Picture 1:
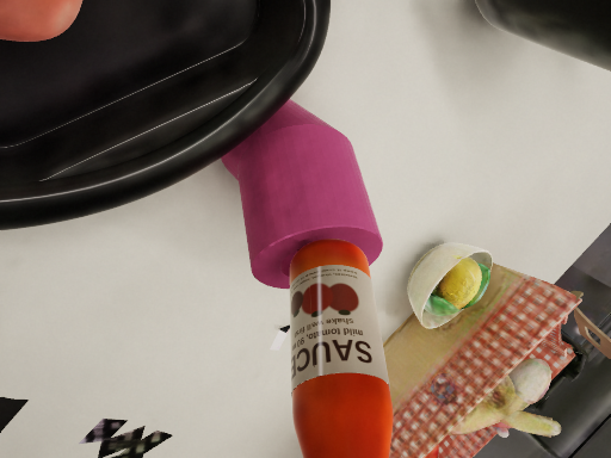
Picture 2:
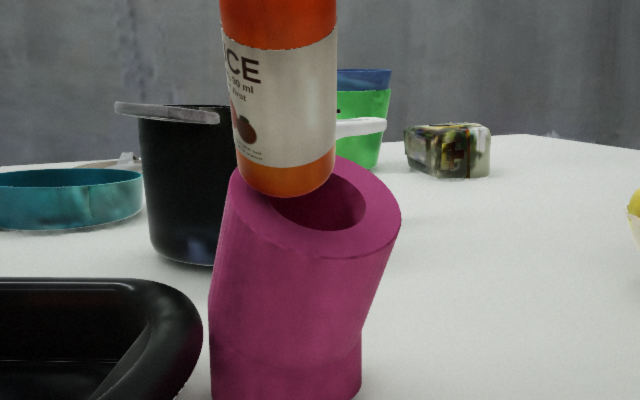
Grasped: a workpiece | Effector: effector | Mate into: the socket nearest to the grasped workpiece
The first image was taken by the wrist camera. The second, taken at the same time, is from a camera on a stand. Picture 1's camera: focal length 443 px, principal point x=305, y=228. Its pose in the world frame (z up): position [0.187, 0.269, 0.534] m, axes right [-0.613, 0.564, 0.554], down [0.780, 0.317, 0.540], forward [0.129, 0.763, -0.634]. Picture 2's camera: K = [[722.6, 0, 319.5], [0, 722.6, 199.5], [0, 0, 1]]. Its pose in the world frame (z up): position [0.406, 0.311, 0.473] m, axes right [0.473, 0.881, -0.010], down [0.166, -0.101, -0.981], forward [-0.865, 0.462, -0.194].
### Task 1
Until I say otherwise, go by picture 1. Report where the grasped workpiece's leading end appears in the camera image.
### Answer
x=327, y=257
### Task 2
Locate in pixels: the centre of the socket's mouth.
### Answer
x=318, y=261
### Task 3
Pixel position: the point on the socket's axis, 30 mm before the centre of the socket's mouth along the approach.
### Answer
x=334, y=334
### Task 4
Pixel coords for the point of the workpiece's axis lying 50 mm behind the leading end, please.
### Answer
x=339, y=388
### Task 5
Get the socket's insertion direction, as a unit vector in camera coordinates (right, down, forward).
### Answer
[-0.19, -0.85, 0.49]
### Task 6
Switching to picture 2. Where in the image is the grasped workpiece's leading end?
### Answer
x=287, y=173
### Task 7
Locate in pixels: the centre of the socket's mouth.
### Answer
x=316, y=197
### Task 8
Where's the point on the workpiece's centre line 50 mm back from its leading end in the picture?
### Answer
x=279, y=24
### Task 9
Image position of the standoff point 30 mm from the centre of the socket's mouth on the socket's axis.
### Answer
x=340, y=113
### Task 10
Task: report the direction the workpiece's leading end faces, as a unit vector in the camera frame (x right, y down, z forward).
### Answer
[0.01, 0.73, 0.69]
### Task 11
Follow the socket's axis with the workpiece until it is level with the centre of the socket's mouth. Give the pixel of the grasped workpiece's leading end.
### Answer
x=284, y=183
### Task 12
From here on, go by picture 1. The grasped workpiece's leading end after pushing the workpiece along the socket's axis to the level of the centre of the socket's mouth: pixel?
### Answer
x=325, y=248
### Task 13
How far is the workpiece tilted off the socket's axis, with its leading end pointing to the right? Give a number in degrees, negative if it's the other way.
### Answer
7
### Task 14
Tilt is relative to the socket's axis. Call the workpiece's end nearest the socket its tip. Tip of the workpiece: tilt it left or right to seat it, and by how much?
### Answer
Left by 7°
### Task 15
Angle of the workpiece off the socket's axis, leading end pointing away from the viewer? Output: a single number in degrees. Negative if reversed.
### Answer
13
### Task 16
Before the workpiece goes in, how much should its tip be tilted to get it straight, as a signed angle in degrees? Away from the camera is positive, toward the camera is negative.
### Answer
-13°
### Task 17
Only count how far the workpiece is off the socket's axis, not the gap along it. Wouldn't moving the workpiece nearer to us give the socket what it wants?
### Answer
No
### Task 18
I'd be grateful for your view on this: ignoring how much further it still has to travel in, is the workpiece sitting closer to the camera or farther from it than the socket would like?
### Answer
closer
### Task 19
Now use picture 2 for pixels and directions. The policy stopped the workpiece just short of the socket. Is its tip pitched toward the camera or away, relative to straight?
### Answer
Its tip is pitched away from the camera.
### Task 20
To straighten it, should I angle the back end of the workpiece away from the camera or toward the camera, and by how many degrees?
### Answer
Away from the camera, 8 degrees
